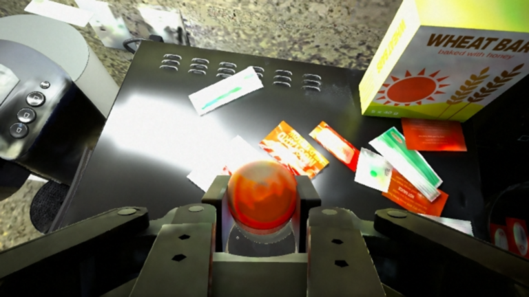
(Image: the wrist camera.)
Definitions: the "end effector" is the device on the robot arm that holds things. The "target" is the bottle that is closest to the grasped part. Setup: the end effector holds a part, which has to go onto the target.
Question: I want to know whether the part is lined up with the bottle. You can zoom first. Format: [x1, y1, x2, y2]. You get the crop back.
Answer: [190, 130, 340, 280]
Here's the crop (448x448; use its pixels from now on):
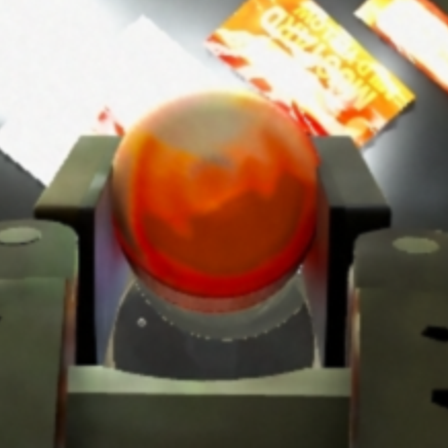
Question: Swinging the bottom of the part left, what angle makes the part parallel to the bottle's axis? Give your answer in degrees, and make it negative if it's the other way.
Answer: 0
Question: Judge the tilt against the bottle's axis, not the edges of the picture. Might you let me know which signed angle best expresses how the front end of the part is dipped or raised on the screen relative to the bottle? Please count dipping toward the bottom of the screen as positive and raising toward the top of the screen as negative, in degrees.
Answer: -3°
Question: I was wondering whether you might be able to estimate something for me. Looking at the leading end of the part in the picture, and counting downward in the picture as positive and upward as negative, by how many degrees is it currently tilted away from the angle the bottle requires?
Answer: -3°
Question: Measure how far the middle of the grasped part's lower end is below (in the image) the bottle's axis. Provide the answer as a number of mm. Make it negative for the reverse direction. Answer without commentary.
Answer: 0
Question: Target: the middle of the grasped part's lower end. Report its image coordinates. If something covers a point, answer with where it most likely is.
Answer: [215, 210]
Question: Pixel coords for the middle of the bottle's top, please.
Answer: [226, 233]
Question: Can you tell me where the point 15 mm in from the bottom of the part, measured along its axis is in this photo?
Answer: [216, 188]
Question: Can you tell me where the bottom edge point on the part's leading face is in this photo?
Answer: [214, 314]
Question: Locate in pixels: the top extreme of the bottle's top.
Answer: [226, 136]
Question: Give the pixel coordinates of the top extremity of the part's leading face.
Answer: [215, 115]
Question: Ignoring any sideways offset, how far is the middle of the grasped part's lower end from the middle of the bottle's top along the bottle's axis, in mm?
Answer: Can't tell exactly when looking along the axis: probably 12 to 28 mm. A look from the side would help.
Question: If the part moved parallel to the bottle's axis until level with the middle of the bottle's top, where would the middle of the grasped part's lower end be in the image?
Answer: [214, 232]
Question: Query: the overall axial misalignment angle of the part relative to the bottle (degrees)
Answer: 3 deg
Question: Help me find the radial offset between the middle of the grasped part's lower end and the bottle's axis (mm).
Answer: 2 mm
